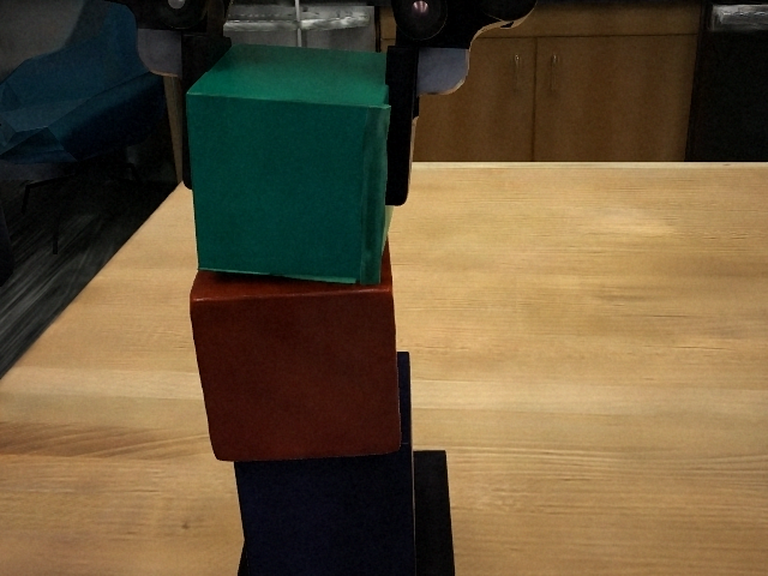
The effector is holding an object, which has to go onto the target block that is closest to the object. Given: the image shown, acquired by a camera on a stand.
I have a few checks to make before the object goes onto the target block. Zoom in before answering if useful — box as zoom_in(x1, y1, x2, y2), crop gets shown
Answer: zoom_in(140, 70, 580, 510)
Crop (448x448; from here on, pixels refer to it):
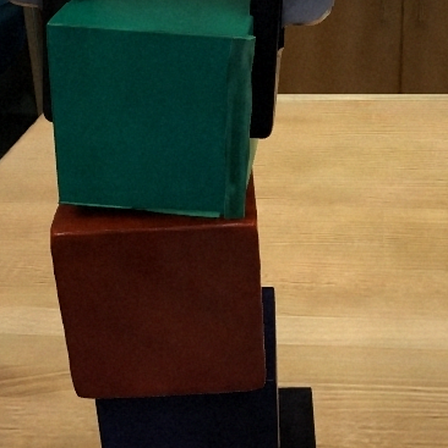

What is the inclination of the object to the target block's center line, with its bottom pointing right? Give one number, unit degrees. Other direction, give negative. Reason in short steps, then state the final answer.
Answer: Bottom at [166, 171]
30 mm back along its center line: [165, 61]
If it were straight, that would be at [156, 59]
The difference has a component of 8.1 px right
At about 4.11 px/mm, that's 8.1 / 4.11 = 2.0 mm
Its tail end leans asin(2.0 / 30) = 4° that way, so its bottom points left
Answer: -4

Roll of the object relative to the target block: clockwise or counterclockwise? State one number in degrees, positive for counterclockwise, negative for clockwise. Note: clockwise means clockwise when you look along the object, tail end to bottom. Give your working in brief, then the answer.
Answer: Across its bottom, its midline runs from [81, 165] to [253, 178]
Matched to the target block, that would run from [79, 170] to [253, 173]
So it's rolled about 8° clockwise
Answer: -8

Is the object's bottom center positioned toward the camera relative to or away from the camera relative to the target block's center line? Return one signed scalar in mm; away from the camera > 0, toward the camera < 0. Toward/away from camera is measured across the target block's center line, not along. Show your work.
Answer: Bottom at [166, 171], target block at [158, 183]
Gap along the axis ≈ 2.8 mm
Pushed straight on, it lands at [167, 181]
Its miss has a component of 1.2 px away from the camera
Scale that way ≈ 1.55 px/mm
Offset = 1.2 / 1.55 = 0.8 mm
Answer: 0.8

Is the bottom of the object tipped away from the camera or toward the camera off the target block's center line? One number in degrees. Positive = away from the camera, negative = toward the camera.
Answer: 4

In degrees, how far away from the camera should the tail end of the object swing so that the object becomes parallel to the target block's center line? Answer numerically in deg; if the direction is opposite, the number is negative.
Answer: 4

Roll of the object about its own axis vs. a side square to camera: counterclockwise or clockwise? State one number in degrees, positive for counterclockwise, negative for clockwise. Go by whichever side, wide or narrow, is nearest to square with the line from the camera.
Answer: -11

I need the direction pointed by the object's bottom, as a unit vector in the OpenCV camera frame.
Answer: [-0.03, 0.87, 0.50]

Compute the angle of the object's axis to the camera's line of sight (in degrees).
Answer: 63°

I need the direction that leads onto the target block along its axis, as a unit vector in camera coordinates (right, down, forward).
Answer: [0.04, 0.89, 0.45]
